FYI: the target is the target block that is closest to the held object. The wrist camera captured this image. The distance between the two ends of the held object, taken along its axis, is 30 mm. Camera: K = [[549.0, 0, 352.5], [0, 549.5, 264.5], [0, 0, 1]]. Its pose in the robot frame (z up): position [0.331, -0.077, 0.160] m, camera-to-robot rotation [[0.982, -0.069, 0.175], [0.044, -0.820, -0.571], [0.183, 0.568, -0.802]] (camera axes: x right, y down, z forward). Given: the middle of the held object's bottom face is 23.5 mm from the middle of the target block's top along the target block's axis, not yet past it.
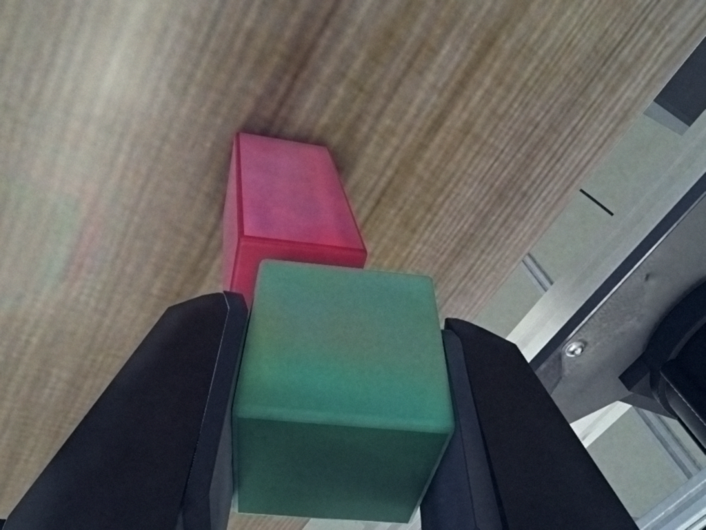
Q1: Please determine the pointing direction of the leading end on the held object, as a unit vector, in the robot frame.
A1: [0.18, 0.11, -0.98]
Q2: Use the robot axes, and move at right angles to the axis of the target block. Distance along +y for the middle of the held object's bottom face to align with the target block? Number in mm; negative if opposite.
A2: -12.1
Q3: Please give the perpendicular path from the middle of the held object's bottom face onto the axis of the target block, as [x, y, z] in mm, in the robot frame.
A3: [-6.2, -12.1, 0.0]
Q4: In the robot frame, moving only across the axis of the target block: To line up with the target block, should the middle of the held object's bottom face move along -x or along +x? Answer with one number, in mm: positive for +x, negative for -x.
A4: -6.2
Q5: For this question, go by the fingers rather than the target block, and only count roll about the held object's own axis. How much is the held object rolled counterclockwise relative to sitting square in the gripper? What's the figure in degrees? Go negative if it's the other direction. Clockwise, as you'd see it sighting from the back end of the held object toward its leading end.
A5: -0.3
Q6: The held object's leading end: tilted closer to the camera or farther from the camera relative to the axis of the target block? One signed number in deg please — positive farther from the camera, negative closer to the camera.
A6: -4.9
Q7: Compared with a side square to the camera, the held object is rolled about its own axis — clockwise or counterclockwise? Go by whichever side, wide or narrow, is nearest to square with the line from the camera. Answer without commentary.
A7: Clockwise
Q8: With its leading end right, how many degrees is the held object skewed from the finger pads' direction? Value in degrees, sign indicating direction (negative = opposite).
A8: 0.0
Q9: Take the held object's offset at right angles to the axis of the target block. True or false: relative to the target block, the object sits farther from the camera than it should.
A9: False
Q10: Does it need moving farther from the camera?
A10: Yes.
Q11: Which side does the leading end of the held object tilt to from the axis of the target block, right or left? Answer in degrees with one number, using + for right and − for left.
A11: 11.3
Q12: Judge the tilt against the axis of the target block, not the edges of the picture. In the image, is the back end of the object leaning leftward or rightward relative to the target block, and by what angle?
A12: Leftward, 11.3°
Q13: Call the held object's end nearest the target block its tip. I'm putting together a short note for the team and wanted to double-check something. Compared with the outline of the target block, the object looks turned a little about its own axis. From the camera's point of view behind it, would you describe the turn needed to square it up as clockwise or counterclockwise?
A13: Clockwise
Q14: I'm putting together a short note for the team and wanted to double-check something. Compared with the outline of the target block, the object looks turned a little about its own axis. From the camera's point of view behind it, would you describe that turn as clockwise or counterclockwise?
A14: Counterclockwise
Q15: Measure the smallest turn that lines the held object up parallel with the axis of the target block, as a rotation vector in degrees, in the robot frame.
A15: [-6, 10, 0]
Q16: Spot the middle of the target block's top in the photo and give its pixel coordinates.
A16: x=293, y=299
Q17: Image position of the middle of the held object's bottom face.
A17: x=338, y=323
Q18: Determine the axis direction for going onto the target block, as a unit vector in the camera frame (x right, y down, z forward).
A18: [-0.18, -0.57, 0.80]
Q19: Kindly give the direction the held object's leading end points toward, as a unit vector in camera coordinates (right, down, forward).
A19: [0.00, -0.66, 0.75]
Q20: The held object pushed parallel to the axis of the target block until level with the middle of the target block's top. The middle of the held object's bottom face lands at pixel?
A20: x=320, y=253
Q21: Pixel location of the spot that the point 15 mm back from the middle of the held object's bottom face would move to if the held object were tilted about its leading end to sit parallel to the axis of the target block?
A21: x=353, y=383
